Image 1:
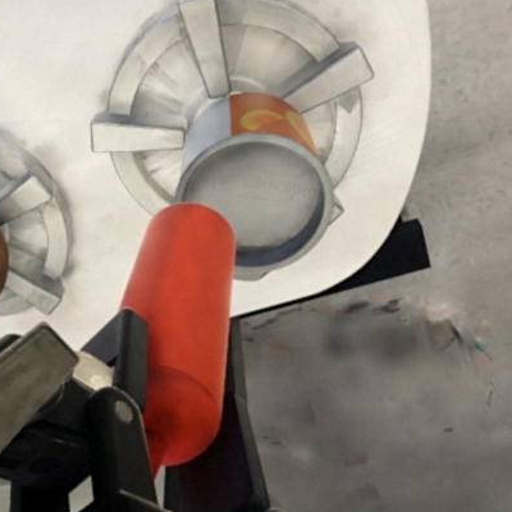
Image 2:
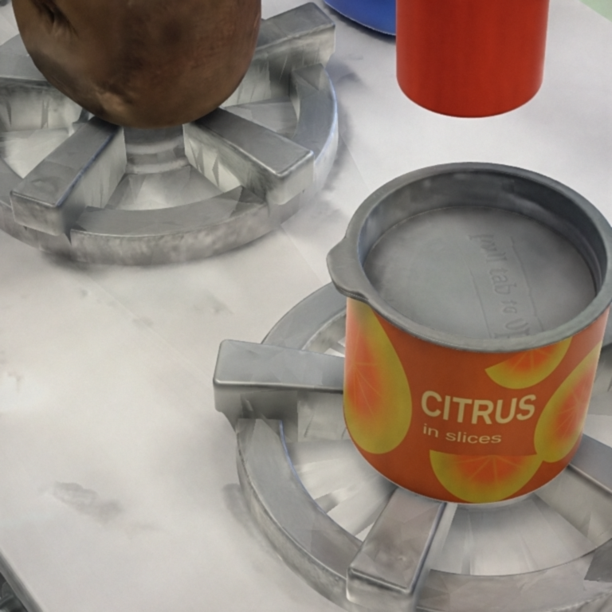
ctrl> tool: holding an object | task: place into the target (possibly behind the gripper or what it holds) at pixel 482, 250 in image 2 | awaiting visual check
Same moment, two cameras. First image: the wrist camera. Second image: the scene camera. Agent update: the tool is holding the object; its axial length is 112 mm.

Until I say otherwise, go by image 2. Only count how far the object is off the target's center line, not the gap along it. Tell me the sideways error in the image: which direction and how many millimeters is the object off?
Left, 7 mm
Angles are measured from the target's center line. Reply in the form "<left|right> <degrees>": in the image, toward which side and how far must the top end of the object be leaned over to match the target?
right 3
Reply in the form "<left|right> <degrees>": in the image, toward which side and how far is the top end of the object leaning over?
left 3
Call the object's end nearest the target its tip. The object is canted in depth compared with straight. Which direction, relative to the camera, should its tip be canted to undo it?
Away from the camera
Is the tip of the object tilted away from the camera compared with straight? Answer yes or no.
no
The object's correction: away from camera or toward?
Toward the camera.
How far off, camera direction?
24 mm too far from the camera.
